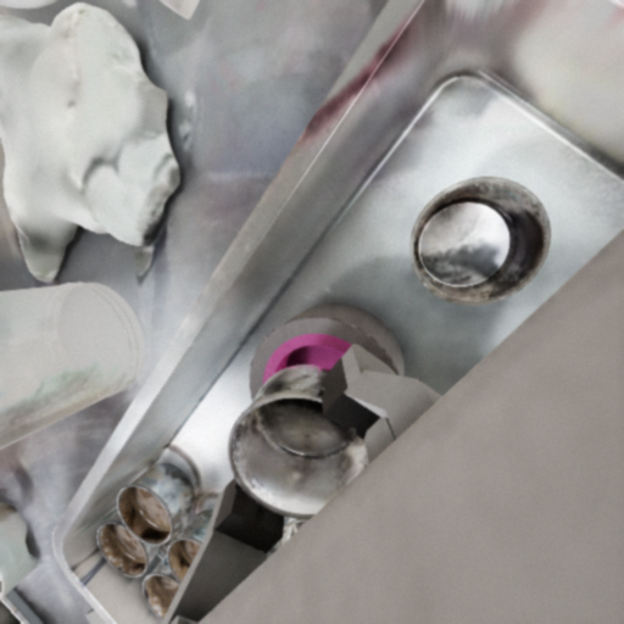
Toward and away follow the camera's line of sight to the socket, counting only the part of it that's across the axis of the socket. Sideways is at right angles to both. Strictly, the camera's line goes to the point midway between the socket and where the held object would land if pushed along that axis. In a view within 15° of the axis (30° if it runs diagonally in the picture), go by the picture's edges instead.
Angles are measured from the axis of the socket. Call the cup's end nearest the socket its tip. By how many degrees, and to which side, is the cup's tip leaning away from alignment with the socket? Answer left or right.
11 degrees, left
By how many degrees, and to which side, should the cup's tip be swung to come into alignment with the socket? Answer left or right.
11 degrees, right
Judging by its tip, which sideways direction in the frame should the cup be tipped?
Right
